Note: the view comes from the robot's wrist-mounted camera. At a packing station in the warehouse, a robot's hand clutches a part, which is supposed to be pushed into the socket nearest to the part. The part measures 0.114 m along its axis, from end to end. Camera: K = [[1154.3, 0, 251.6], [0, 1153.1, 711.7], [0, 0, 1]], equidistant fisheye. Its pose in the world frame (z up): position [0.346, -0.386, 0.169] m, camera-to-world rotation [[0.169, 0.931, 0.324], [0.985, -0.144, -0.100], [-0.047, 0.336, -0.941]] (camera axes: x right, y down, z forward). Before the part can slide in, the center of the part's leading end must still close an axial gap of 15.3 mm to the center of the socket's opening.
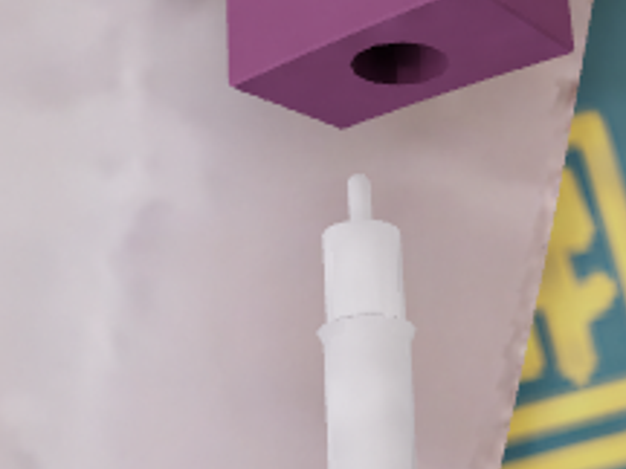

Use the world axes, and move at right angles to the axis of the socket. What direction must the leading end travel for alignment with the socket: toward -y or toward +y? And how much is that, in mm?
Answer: 5.8 mm +y
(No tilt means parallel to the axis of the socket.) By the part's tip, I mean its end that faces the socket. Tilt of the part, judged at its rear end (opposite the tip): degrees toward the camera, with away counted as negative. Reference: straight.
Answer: 4°
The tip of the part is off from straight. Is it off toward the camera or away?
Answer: away
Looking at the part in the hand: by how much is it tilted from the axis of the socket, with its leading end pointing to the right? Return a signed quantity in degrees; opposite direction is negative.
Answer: -1
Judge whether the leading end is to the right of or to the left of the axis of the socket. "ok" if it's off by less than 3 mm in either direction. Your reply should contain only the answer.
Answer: Left
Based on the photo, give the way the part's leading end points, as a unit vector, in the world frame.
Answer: [-0.94, 0.12, -0.32]
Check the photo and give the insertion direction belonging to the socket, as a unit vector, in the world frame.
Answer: [-0.96, 0.14, -0.25]
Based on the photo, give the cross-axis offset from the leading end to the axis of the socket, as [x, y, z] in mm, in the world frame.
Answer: [0.5, 5.8, 1.2]
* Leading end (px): (358, 174)
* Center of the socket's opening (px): (400, 64)
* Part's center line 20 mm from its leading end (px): (366, 321)
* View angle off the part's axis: 64°
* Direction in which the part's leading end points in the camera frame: [-0.03, -1.00, -0.01]
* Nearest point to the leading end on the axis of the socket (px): (405, 170)
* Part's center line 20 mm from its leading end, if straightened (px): (363, 325)
